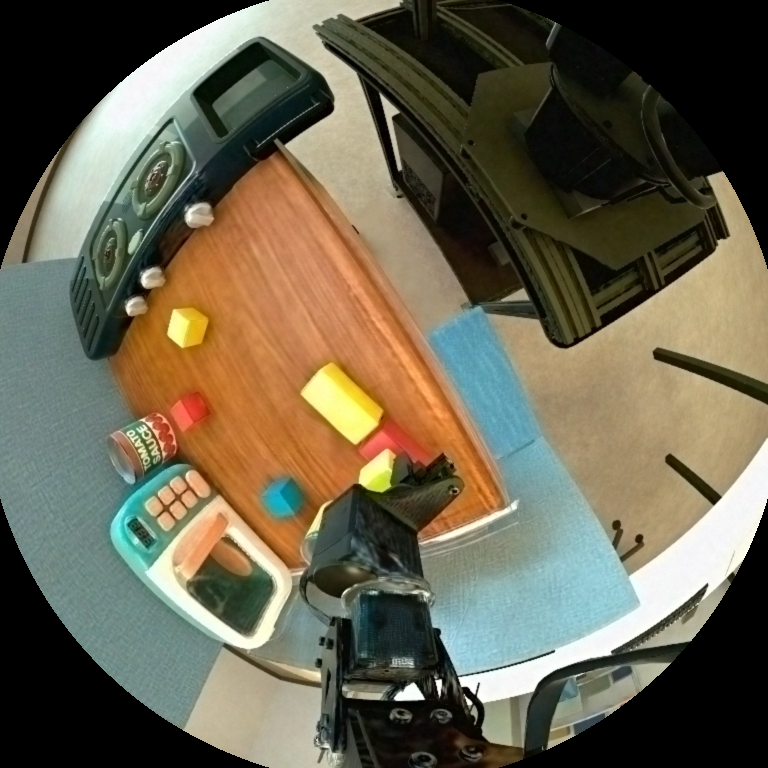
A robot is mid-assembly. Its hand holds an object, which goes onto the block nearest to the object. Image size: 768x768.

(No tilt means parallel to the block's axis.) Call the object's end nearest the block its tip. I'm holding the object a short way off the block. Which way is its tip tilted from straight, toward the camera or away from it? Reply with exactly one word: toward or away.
away
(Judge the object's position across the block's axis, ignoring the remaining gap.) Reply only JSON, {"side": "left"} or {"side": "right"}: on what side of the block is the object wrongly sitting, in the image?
{"side": "left"}
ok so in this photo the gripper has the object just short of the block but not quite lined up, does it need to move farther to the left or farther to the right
farther to the right
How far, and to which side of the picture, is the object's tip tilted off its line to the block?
7° to the left
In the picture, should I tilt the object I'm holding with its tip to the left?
No
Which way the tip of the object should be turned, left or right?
It should be turned to the right.
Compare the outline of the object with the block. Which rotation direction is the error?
Clockwise
